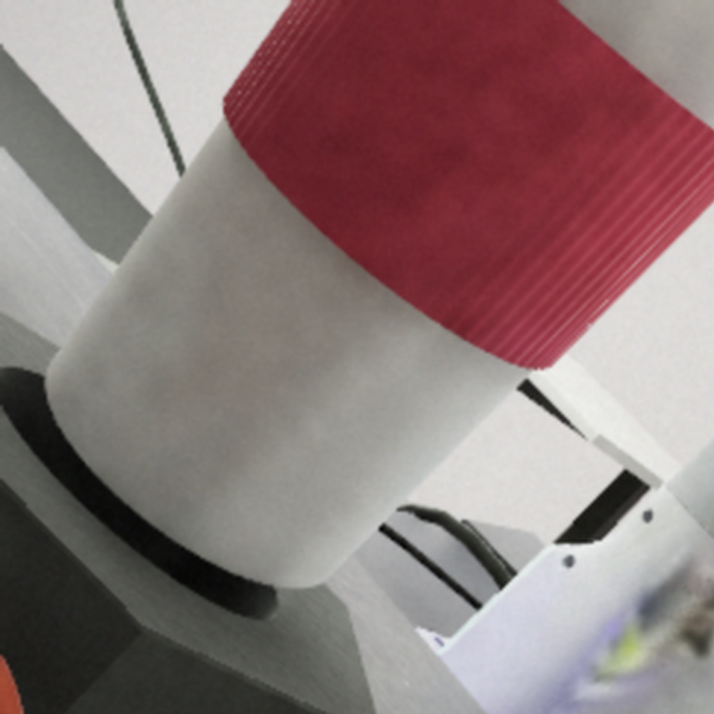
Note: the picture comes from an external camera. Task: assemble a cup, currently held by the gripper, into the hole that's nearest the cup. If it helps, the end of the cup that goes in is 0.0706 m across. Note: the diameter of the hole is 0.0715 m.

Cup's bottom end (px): (189, 475)
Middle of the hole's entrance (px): (141, 492)
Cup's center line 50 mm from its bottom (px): (348, 285)
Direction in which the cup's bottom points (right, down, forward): [-0.66, 0.74, 0.16]
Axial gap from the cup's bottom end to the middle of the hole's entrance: 9 mm
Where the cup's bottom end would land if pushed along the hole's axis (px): (157, 508)
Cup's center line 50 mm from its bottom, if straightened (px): (365, 292)

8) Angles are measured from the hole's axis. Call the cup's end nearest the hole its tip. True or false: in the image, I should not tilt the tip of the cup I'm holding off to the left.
False

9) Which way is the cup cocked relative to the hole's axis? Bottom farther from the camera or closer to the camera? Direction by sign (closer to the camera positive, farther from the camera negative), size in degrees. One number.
-8

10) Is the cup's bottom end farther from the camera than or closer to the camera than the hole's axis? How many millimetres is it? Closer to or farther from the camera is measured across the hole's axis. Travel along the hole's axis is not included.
Unclear from this view: probably between 5 mm closer and 6 mm farther. A closer look or another angle would help.
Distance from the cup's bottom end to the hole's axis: 5 mm
